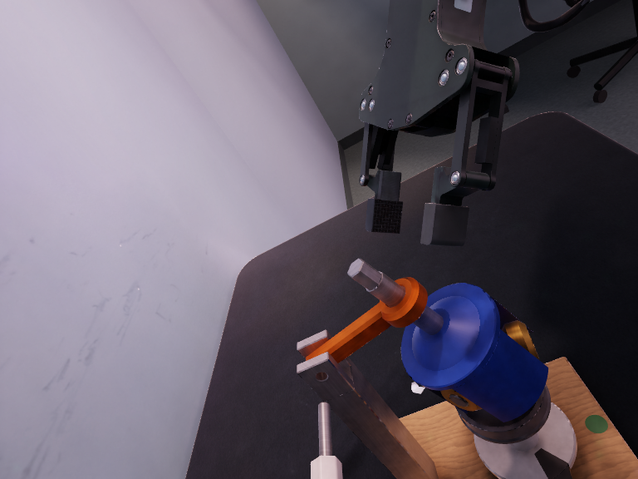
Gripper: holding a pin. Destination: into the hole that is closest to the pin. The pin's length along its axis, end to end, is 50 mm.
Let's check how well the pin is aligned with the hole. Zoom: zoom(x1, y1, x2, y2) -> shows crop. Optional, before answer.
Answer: zoom(250, 339, 390, 479)
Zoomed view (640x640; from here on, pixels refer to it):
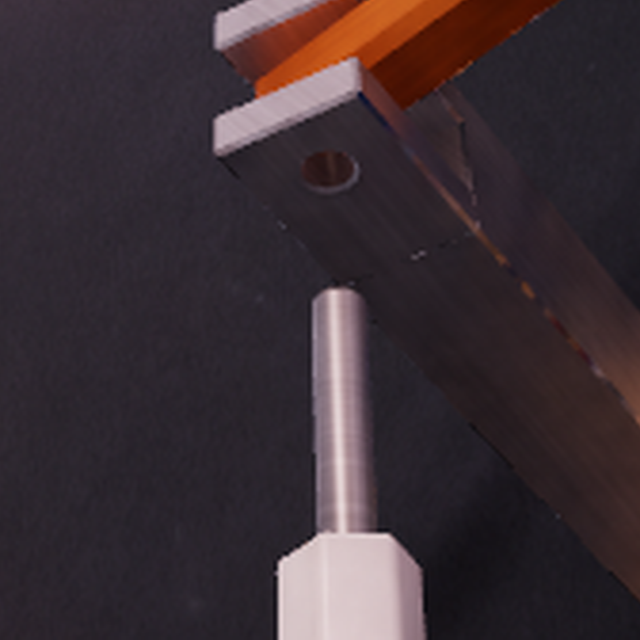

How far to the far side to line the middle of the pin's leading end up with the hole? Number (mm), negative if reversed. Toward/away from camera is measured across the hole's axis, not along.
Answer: 0.5

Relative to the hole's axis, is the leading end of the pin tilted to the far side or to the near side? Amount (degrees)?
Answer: near side, 5°

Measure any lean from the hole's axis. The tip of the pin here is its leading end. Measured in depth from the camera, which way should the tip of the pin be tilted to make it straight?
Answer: Away from the camera

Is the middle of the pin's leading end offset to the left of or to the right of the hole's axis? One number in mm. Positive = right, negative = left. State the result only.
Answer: 0.5
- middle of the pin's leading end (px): x=338, y=297
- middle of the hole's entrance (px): x=328, y=171
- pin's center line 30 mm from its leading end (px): x=349, y=580
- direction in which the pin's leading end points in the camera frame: [-0.03, -0.61, 0.79]
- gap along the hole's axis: 17.6 mm
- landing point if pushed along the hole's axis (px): x=332, y=168
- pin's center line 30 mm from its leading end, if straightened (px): x=351, y=566
